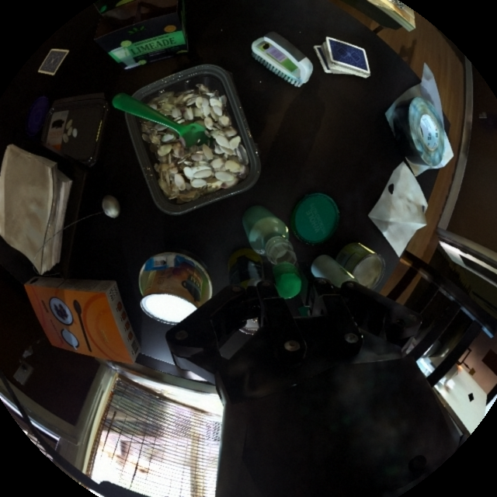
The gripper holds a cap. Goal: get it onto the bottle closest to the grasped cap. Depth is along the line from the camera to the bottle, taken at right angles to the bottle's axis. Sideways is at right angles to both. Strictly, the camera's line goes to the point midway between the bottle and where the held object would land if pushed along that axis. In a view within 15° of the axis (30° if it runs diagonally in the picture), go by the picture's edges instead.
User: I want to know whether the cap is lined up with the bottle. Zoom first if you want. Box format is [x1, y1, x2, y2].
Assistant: [230, 230, 330, 330]
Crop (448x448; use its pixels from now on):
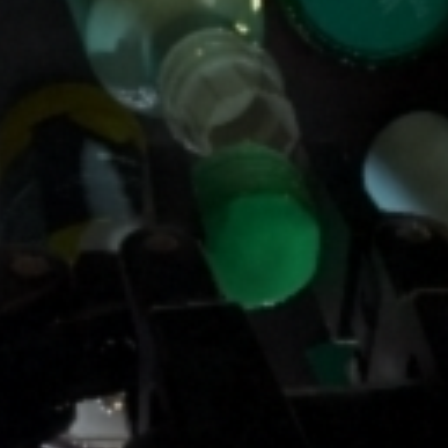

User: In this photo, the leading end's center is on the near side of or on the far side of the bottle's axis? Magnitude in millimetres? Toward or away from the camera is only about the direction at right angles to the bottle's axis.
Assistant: 8.5 mm to the far side

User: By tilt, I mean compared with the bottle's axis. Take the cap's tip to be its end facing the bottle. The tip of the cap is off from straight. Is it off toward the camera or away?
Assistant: away

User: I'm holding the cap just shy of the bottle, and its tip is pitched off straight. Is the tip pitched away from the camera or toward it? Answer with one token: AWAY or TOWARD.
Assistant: AWAY

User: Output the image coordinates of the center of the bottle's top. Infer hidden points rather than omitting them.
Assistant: [250, 136]

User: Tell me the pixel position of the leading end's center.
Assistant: [241, 201]

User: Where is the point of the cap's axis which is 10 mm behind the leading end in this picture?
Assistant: [249, 225]

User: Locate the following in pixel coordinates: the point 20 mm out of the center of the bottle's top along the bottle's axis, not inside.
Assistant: [283, 182]

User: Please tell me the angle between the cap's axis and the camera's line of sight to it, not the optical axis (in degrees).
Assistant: 28

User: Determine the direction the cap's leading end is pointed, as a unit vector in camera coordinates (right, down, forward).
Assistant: [0.02, -0.32, 0.95]

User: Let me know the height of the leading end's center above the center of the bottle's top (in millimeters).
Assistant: 4.7

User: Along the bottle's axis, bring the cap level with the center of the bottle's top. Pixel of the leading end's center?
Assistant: [235, 190]

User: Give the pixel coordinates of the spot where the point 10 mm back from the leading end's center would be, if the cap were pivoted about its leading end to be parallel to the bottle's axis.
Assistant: [256, 226]
